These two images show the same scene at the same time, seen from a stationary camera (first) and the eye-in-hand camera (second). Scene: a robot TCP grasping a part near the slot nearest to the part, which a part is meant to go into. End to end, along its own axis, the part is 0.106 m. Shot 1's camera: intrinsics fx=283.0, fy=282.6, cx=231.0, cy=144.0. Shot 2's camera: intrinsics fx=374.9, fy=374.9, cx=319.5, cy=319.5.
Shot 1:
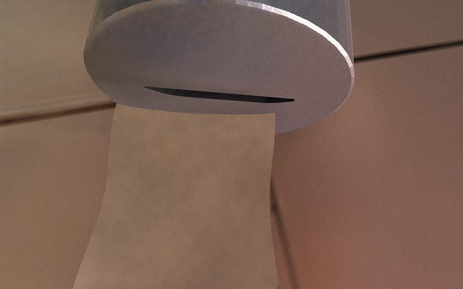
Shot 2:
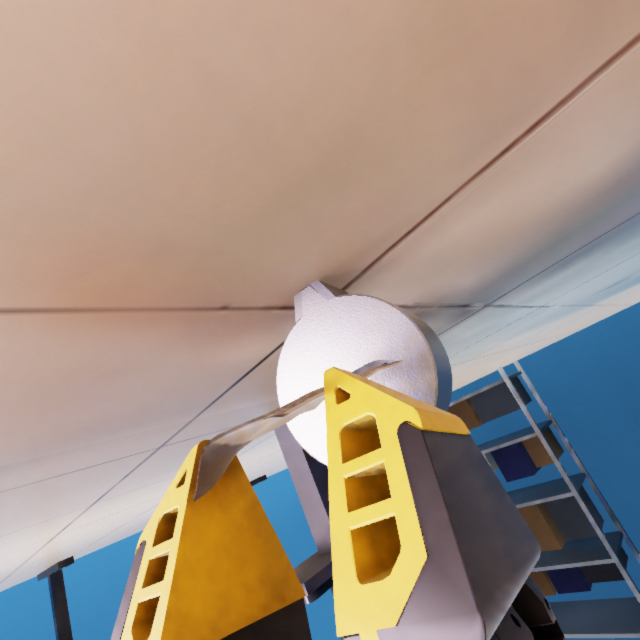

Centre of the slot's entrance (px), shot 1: (219, 96)
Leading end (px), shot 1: (197, 110)
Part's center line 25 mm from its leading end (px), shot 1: (188, 174)
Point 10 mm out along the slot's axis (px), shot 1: (217, 120)
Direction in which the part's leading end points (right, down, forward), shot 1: [0.05, -0.90, 0.44]
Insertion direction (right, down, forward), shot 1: [0.07, -0.95, 0.30]
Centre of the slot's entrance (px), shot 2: (347, 380)
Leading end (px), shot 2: (355, 382)
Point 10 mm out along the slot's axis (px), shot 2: (339, 381)
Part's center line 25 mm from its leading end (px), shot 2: (336, 391)
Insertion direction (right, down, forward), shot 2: [0.49, 0.11, 0.87]
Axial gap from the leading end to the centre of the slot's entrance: 8.6 mm
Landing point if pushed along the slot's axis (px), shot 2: (362, 381)
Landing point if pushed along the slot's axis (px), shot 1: (199, 89)
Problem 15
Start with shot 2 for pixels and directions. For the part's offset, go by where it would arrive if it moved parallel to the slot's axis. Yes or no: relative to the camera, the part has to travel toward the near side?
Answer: No
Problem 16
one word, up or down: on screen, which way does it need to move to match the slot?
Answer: up
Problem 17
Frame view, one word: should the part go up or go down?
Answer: up
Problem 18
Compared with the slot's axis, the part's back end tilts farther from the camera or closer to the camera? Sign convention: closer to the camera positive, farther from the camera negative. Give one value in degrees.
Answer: 3
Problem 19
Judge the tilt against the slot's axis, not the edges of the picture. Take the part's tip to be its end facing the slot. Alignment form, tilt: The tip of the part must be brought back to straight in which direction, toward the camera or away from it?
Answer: The tip must be brought back 3° toward the camera.
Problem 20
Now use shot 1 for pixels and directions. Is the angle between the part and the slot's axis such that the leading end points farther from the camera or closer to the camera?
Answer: Farther
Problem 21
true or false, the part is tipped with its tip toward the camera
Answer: false
